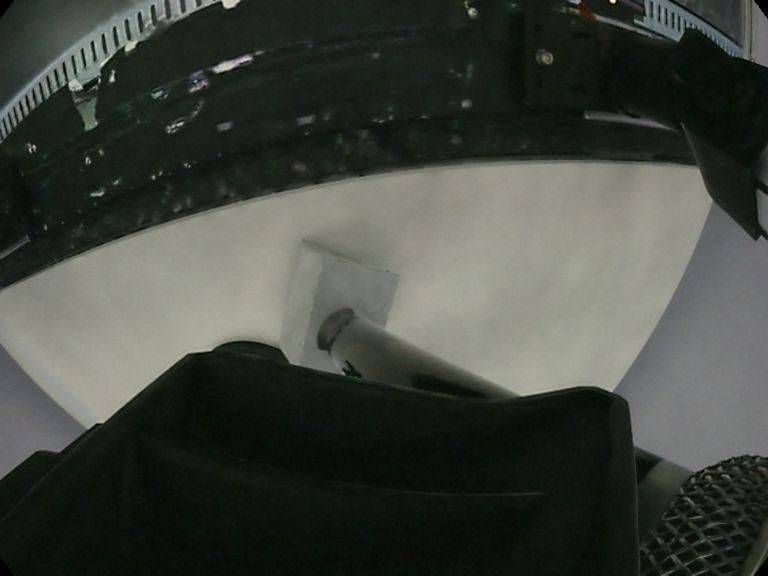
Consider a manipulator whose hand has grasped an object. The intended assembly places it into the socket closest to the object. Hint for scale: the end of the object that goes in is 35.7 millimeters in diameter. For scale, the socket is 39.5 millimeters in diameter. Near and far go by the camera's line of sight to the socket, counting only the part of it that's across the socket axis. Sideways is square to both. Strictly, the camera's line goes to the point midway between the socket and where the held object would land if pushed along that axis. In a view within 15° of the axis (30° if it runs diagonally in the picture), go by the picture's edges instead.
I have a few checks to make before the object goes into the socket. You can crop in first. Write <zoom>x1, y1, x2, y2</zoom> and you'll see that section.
<zoom>270, 220, 510, 460</zoom>
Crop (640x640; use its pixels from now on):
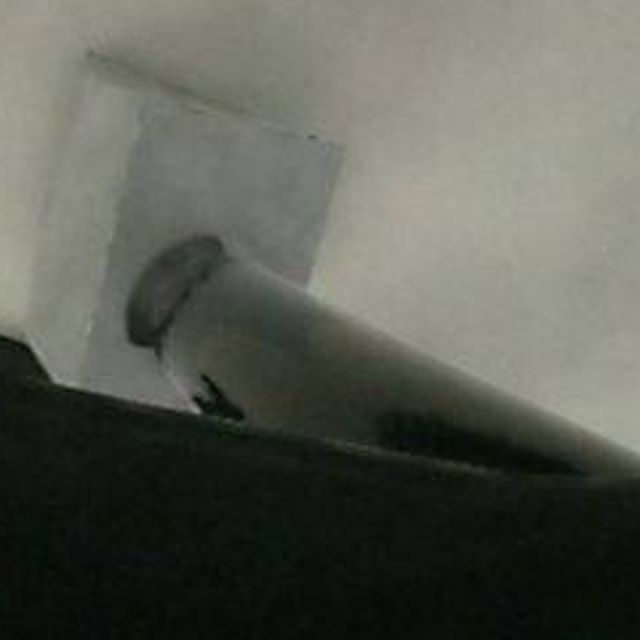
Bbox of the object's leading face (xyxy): [150, 255, 288, 394]
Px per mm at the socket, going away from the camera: 3.4
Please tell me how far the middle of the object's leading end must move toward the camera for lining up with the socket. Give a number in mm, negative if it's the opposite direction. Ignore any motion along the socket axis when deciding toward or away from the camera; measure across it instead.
+4.1
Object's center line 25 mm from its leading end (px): [251, 351]
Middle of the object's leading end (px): [220, 326]
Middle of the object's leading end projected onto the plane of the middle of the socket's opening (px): [210, 318]
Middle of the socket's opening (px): [199, 310]
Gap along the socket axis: 5.8 mm
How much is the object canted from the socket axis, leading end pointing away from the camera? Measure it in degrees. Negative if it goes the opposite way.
+14.5
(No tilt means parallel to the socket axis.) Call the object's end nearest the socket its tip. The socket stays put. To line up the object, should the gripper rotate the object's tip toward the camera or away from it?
Rotate the tip 14.5° toward the camera.
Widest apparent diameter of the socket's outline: 157 px
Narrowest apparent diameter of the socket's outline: 132 px
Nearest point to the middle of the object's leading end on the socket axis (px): [209, 318]
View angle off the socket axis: 33.0°
